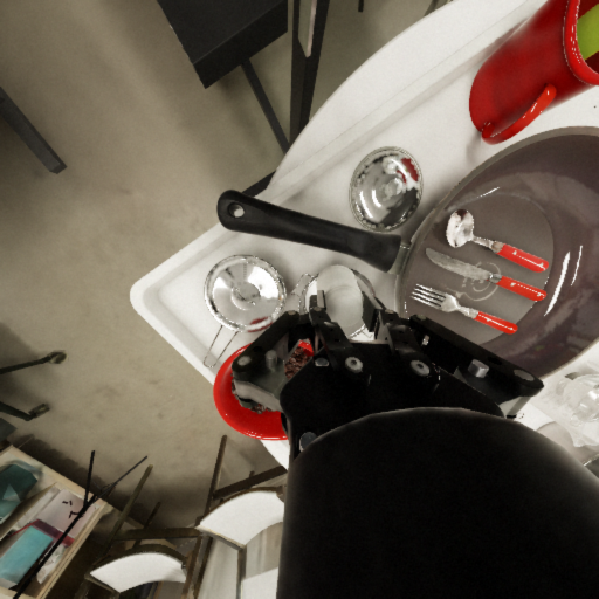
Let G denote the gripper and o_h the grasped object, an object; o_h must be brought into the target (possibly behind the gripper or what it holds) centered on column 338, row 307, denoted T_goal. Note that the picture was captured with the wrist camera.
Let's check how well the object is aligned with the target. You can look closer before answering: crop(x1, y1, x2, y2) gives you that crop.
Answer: crop(240, 190, 450, 400)
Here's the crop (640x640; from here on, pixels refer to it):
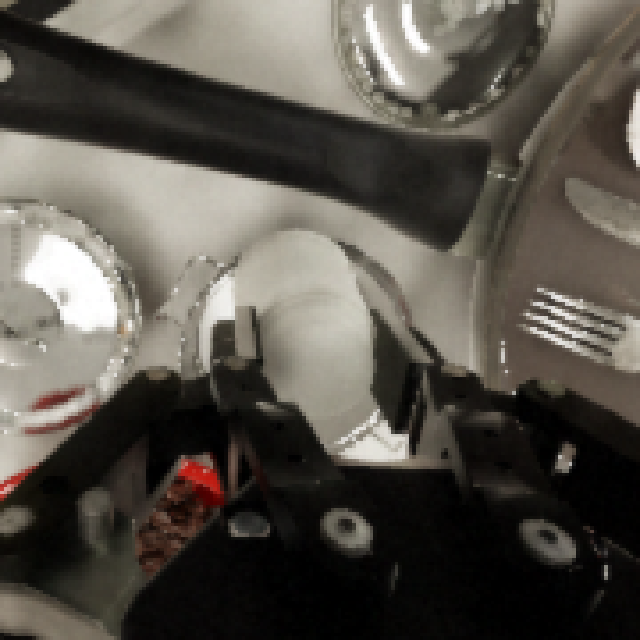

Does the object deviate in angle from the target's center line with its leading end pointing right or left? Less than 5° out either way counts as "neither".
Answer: right

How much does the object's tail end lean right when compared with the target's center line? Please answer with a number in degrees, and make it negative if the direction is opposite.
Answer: -8

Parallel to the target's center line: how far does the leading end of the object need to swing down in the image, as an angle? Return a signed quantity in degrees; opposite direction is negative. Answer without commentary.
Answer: 10

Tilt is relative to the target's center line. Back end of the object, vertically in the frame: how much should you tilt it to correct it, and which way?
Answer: 10°, up

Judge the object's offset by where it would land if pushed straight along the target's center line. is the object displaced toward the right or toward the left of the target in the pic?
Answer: toward the left

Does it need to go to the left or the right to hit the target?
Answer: right

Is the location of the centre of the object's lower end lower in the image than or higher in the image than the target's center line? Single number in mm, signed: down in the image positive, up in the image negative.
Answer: -31

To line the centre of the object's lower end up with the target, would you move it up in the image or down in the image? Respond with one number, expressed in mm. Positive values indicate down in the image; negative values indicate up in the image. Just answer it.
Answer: 31
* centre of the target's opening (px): (298, 358)
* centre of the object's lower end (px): (291, 287)
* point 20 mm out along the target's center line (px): (314, 375)
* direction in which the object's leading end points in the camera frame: [0.07, -0.43, 0.90]

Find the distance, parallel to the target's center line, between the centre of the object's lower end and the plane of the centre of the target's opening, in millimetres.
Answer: Hard to tell at this size: probably 0 to 18 mm. A closer look would settle it.
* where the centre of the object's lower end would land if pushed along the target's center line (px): (287, 284)
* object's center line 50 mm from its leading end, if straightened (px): (338, 320)
